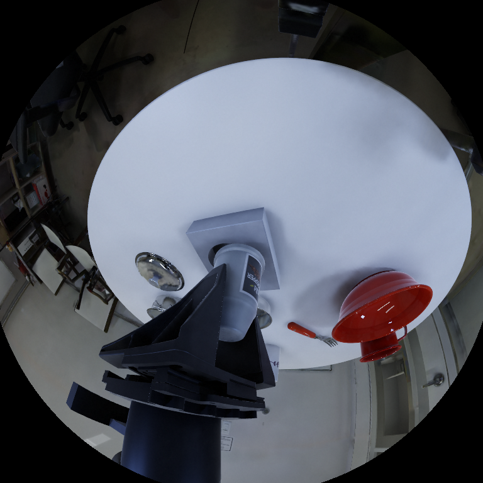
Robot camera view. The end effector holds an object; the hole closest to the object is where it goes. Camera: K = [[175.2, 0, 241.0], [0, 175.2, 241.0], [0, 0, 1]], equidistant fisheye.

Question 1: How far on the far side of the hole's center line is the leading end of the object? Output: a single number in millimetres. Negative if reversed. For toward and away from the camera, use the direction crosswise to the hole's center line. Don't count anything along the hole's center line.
-16.3
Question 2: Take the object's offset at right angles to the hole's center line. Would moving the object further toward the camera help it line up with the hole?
No
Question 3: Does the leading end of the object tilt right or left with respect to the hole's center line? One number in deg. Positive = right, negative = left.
-0.3
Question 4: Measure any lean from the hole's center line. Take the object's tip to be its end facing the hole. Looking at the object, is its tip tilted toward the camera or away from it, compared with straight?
away
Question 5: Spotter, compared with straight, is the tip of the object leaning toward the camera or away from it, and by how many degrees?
Away from the camera, 3.8°
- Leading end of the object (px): (239, 262)
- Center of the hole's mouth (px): (230, 260)
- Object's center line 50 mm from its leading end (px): (229, 308)
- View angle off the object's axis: 43.4°
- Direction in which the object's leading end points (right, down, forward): [0.14, -0.58, 0.80]
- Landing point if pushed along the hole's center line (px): (242, 252)
